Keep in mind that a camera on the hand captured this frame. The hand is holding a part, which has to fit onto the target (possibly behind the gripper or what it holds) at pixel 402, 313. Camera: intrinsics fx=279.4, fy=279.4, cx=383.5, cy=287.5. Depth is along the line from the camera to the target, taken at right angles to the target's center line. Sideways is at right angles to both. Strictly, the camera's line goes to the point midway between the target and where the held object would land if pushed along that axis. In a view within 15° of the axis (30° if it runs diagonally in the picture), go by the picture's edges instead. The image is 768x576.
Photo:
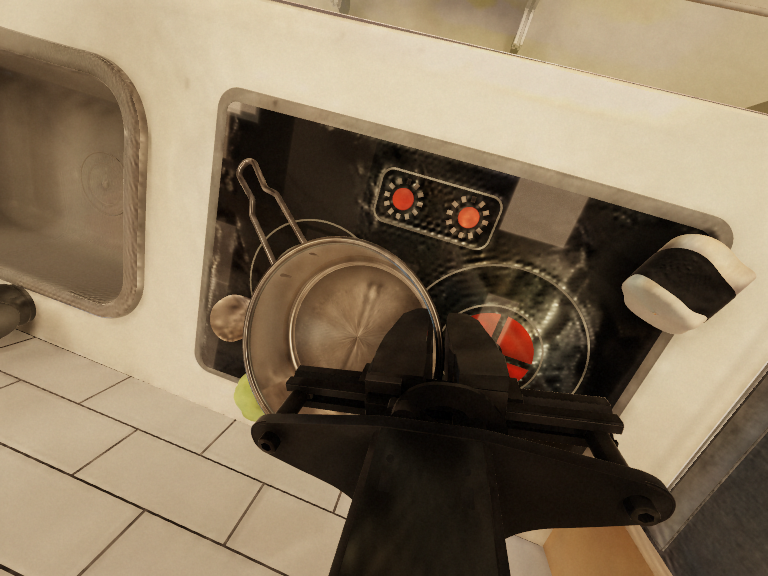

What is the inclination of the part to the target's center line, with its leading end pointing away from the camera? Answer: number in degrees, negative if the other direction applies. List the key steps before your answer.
Leading end at (358, 336)
30 mm back along its center line: (334, 346)
If it were straight, that would be at (339, 363)
The difference has a component of 10.9 px nearer to the camera
At about 1.92 px/mm, that's 10.9 / 1.92 = 5.7 mm
Its tail end leans asin(5.7 / 30) = 11° that way, so its leading end points further from the camera
So: 11
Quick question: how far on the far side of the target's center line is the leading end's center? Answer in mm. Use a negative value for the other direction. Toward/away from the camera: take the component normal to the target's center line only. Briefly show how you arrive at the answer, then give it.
Leading end at (358, 336), target at (402, 313)
Gap along the axis ≈ 24.3 mm
Pushed straight on, it lands at (368, 321)
Its miss has a component of 22.2 px further from the camera
Scale that way ≈ 1.48 px/mm
Offset = 22.2 / 1.48 = 15.0 mm
So: 15.0
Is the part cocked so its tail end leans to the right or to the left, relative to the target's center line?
Left
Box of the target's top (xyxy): [200, 95, 726, 502]
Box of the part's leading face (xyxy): [290, 259, 436, 415]
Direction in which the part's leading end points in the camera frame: [0.27, 0.02, 0.96]
